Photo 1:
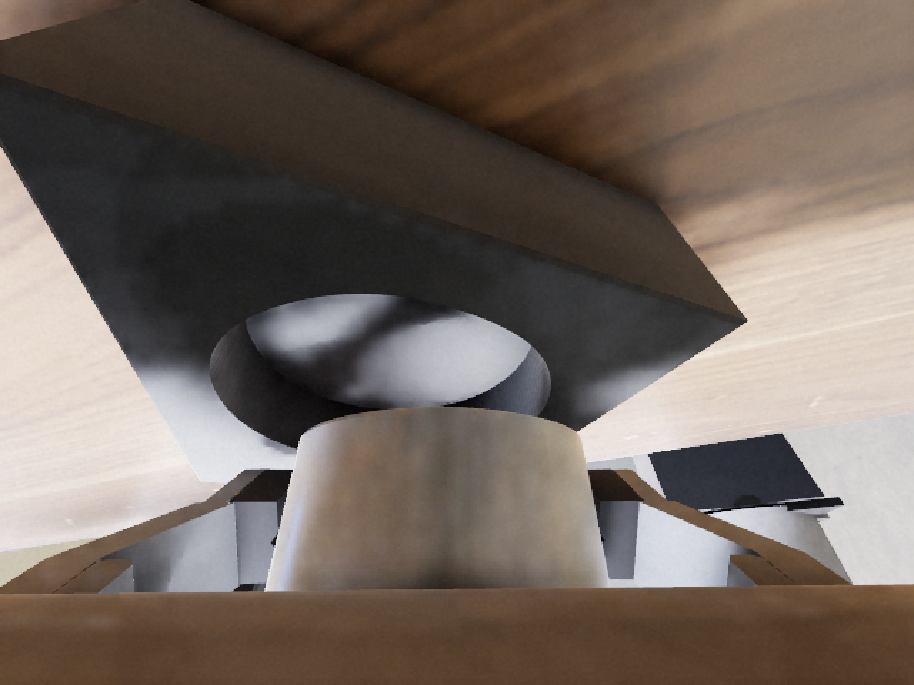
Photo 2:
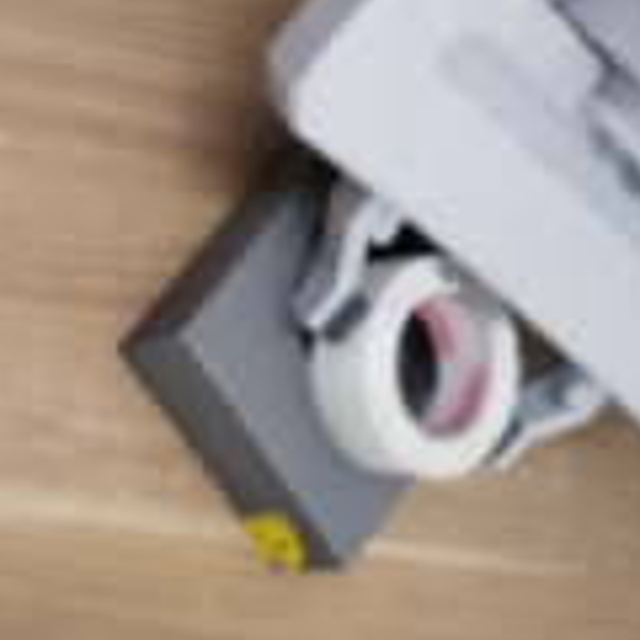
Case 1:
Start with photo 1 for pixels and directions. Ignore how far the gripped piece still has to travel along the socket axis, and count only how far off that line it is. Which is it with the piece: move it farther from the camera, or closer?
Move it closer to the camera, 15.0 mm.

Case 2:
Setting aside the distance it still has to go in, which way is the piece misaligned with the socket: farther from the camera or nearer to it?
Farther

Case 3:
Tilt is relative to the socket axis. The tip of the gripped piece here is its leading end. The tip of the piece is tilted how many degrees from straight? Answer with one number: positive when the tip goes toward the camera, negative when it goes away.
+7°

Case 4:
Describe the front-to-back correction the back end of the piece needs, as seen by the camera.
Leaning toward the camera

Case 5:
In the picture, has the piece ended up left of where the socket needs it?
No

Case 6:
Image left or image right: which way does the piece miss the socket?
Image right
